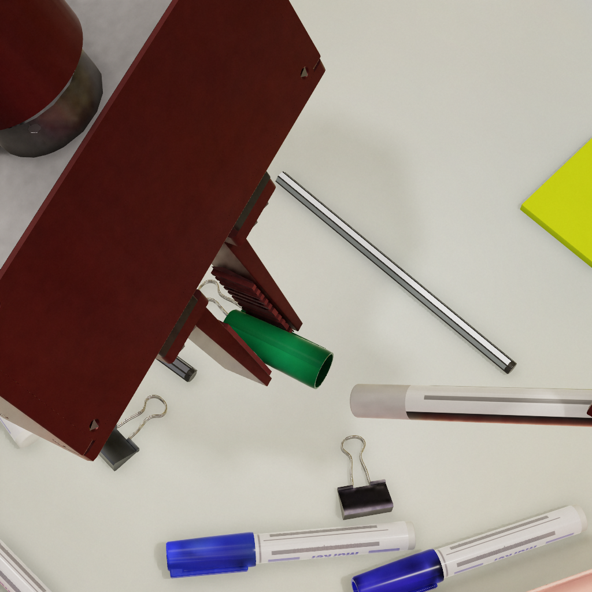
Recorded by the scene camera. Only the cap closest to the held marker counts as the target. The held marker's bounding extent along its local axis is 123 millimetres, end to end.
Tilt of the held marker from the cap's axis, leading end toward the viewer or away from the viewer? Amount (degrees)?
Away, 18°
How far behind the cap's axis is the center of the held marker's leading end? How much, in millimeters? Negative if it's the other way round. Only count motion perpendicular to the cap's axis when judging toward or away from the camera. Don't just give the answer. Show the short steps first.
Leading end at (356, 400), cap at (324, 370)
Gap along the axis ≈ 15.8 mm
Pushed straight in, it lands at (321, 383)
Its miss has a component of 2.8 px away from the viewer
Scale that way ≈ 0.55 px/mm
Offset = 2.8 / 0.55 = 5.1 mm
=> 5.1
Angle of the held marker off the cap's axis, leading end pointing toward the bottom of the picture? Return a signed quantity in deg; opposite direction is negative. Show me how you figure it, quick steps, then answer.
Leading end at (356, 400)
50 mm back along its center line: (476, 404)
If it were straight, that would be at (472, 457)
The difference has a component of 48.7 px toward the top of the picture
At about 2.65 px/mm, that's 48.7 / 2.65 = 18.4 mm
Its tail end leans asin(18.4 / 50) = 22° that way, so its leading end points toward the bottom of the picture
=> 22
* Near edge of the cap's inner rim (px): (320, 369)
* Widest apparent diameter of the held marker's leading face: 34 px
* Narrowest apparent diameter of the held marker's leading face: 15 px
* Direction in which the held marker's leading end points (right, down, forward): [-0.87, 0.01, 0.49]
